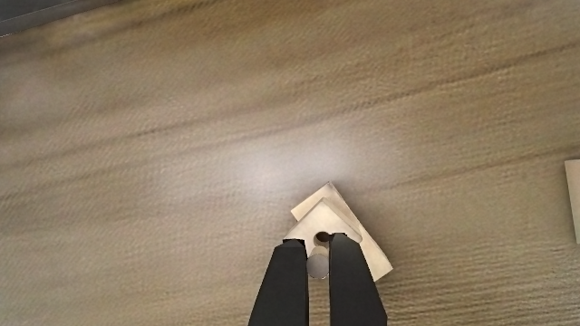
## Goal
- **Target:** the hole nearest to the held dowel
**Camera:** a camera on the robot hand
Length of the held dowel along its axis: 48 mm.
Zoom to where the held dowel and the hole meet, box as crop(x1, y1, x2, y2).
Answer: crop(270, 190, 370, 290)
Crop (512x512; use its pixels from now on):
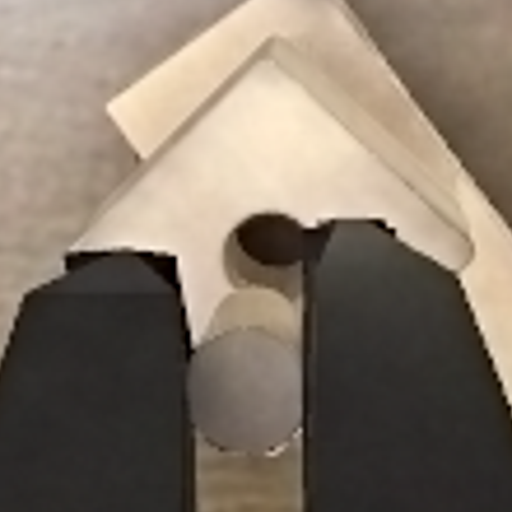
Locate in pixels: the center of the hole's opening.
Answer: [270, 259]
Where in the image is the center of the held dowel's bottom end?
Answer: [255, 334]
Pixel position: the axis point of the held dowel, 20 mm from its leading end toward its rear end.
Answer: [252, 354]
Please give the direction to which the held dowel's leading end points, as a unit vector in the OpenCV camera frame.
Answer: [0.10, 0.17, 0.98]
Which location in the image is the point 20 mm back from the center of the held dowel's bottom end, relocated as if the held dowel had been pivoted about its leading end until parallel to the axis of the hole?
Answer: [245, 391]
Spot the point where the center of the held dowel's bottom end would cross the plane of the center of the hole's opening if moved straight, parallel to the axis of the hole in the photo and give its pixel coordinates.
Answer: [257, 323]
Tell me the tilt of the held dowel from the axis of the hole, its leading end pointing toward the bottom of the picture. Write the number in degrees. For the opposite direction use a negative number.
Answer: 9
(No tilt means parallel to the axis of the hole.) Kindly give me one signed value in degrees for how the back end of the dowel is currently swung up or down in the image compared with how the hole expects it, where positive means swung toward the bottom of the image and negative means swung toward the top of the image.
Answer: -9°
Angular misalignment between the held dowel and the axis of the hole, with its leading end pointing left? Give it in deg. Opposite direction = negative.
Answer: 2
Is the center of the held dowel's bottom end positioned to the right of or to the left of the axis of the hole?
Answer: Left
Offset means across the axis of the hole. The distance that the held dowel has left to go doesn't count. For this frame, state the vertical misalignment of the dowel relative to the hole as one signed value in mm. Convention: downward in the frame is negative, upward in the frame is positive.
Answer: -6.4 mm
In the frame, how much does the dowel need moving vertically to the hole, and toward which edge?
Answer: 6.4 mm, toward the top edge
